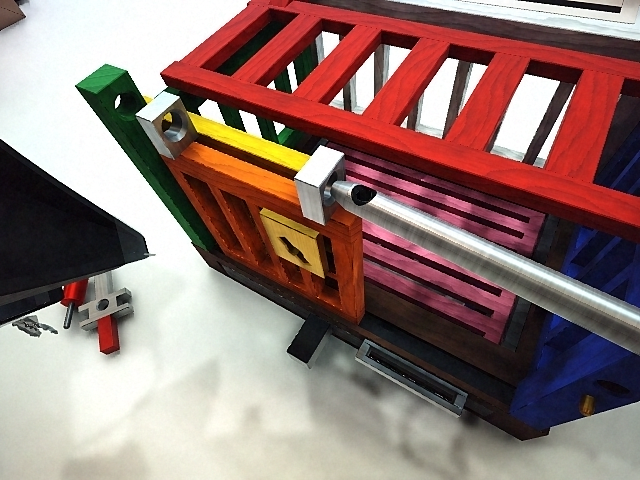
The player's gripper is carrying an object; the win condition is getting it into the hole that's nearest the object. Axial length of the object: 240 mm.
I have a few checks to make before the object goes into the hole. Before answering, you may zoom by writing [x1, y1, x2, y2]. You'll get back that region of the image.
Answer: [300, 120, 420, 240]
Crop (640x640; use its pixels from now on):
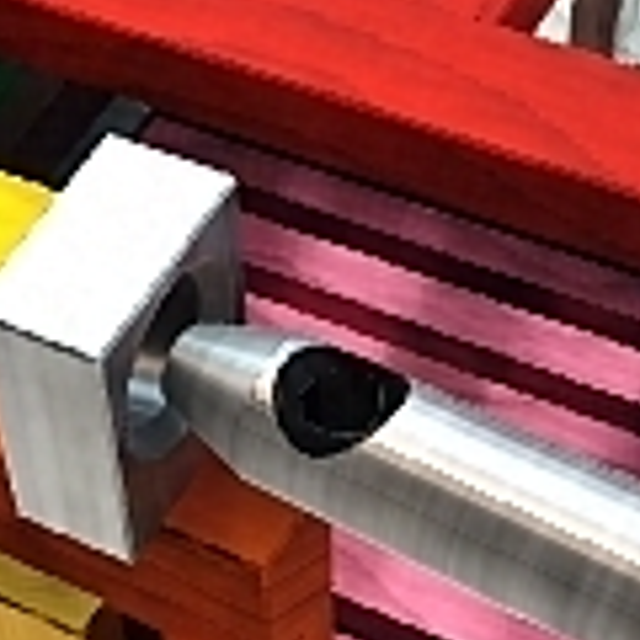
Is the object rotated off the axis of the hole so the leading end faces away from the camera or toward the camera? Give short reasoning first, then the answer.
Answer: If it were straight, the object would be seen about 67° from end-on
It's seen about 62° from end-on
Its rear end leans 67 - 62 = 5° toward the camera, so its leading end points away from the camera
=> away
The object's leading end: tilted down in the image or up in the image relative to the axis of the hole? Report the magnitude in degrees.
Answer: up, 4°
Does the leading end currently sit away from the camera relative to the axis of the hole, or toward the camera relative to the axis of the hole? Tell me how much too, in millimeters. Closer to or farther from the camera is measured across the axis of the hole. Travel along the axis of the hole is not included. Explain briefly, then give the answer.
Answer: Leading end at (183, 362), hole at (179, 358)
Gap along the axis ≈ 1.3 mm
Pushed straight in, it lands at (162, 354)
Its miss has a component of 18.3 px toward the camera
Scale that way ≈ 7.49 px/mm
Offset = 18.3 / 7.49 = 2.4 mm
=> toward, 2.4 mm
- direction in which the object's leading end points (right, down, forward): [-0.78, -0.44, 0.45]
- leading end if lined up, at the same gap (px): (201, 367)
